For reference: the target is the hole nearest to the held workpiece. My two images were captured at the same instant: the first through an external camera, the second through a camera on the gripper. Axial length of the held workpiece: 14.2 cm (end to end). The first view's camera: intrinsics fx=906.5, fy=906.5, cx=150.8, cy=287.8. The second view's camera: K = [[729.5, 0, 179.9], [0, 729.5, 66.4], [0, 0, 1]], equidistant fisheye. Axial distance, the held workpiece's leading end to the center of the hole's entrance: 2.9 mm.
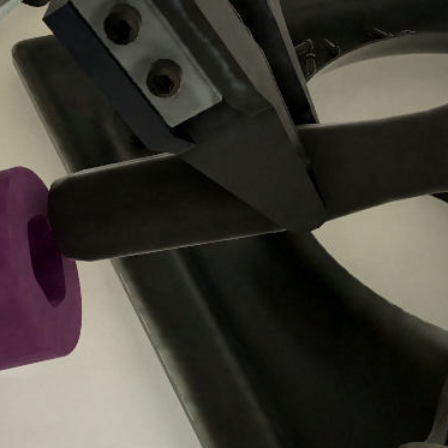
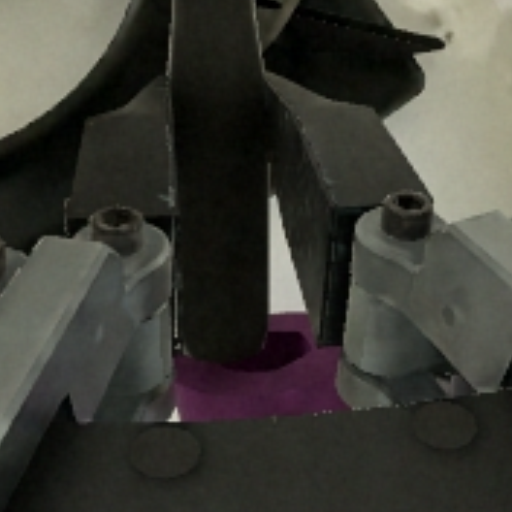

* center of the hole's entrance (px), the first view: (47, 260)
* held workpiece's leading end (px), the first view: (59, 220)
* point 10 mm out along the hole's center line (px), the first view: (95, 248)
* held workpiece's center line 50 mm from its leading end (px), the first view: (307, 174)
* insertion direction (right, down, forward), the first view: [-0.95, 0.22, 0.22]
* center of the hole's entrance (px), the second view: (263, 350)
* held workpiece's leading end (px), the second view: (221, 350)
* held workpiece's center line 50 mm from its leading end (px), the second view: (216, 92)
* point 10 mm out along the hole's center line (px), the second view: (256, 304)
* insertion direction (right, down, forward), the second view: [0.17, 0.98, 0.04]
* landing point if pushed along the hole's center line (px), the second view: (224, 363)
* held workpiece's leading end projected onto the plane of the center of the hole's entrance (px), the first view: (46, 224)
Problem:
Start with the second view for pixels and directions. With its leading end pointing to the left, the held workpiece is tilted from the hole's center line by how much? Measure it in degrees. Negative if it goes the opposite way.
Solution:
8
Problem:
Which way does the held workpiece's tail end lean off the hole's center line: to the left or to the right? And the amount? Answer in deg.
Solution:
right, 8°
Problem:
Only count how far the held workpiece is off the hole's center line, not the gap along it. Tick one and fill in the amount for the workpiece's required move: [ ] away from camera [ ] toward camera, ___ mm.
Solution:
Away from camera, 3.1 mm
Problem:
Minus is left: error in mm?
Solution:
-8.1 mm
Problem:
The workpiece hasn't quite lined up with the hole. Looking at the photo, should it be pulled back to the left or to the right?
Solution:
It should be pulled back to the right.
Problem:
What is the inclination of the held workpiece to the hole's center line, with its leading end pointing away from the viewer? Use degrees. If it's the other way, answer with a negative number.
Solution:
1
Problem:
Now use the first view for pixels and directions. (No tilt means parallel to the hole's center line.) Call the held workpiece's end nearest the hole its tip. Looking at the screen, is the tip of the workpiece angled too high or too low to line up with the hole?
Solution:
Too high
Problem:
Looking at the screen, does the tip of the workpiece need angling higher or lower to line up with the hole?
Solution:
Lower
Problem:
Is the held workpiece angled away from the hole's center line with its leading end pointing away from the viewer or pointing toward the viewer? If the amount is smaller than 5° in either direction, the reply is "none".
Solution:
away
